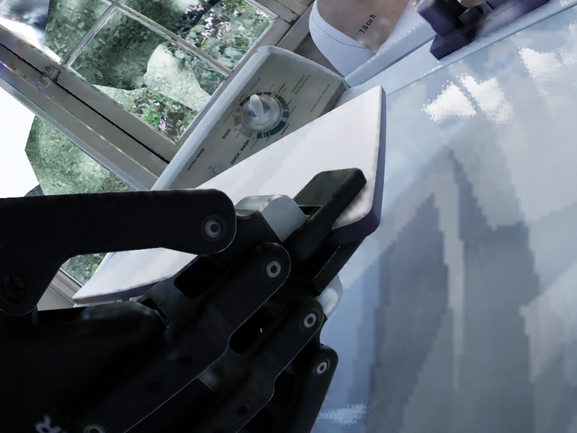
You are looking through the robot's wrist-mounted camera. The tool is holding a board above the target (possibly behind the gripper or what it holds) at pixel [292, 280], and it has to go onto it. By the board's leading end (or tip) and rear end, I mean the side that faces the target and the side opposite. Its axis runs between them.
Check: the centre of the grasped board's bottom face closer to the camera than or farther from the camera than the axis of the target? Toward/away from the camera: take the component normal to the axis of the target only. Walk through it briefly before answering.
Leading end at (204, 217), target at (292, 280)
Gap along the axis ≈ 80.2 mm
Pushed straight on, it lands at (289, 279)
Its miss has a component of 2.8 px farther from the camera
Scale that way ≈ 0.5 px/mm
Offset = 2.8 / 0.5 = 5.6 mm
So: farther
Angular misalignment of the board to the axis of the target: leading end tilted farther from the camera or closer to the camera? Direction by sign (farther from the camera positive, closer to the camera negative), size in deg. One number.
+10
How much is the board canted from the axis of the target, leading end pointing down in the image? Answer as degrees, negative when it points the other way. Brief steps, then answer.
Leading end at (204, 217)
10 mm back along its center line: (195, 206)
If it were straight, that would be at (192, 209)
The difference has a component of 3.6 px up in the image
At about 1.41 px/mm, that's 3.6 / 1.41 = 2.6 mm
Its rear end leans asin(2.6 / 10) = 15° that way, so its leading end points down in the image
So: +15
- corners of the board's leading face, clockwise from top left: (165, 212), (386, 90), (377, 237), (73, 307)
